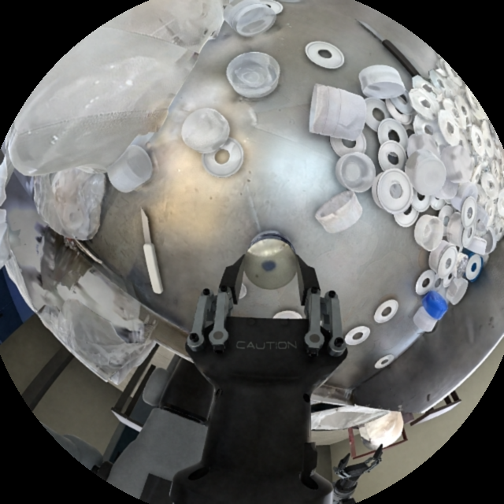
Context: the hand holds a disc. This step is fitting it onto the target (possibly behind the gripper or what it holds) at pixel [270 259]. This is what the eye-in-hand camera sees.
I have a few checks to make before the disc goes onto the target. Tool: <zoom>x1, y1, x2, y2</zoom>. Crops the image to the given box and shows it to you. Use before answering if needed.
<zoom>200, 170, 330, 300</zoom>
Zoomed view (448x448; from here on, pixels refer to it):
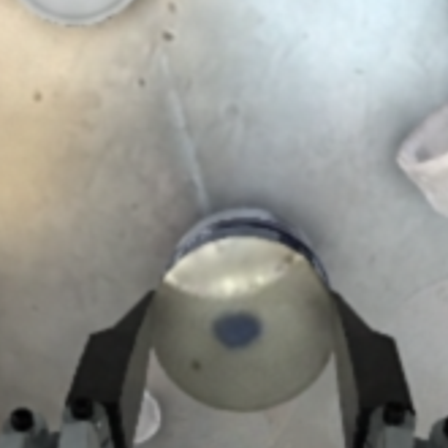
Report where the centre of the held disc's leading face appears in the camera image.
[243, 327]
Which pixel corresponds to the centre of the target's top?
[244, 308]
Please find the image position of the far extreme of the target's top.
[242, 385]
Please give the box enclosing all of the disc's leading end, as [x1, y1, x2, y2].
[150, 236, 336, 408]
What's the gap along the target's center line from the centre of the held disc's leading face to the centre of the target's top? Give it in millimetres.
28.4 mm
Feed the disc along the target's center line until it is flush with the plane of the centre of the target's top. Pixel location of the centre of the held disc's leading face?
[244, 292]
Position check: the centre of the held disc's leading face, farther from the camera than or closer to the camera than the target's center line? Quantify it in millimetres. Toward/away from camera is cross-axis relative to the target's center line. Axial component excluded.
Closer, 6.0 mm
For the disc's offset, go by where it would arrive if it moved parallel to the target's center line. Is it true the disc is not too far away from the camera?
Yes
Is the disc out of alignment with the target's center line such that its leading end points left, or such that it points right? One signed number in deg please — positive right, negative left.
0
